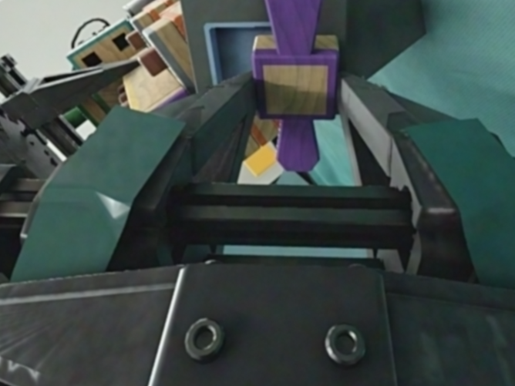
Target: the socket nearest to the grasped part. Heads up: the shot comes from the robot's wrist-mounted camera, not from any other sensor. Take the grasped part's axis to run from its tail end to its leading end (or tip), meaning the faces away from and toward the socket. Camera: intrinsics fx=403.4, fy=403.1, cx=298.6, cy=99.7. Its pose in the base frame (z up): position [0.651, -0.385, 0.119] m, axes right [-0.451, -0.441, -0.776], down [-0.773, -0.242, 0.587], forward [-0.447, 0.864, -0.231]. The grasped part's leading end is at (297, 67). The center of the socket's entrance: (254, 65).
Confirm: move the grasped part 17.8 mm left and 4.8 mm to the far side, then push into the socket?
No. Tilt the grasped part's tail end 8 deg to the near side, pivoting on its leading end. Then make that move, and slide it straight in.

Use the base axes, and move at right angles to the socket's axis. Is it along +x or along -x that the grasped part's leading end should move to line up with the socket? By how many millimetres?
+x, 7.1 mm

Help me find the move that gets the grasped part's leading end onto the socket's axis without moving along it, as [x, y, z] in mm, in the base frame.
[7.1, 8.9, 14.4]

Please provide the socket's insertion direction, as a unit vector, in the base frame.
[0.00, 0.85, -0.53]
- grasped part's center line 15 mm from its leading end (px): (295, 89)
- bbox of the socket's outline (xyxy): [208, 25, 296, 100]
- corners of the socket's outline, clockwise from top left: (208, 27), (292, 25), (296, 99), (219, 100)
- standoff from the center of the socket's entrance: 4.4 mm
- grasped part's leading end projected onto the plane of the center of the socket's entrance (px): (297, 62)
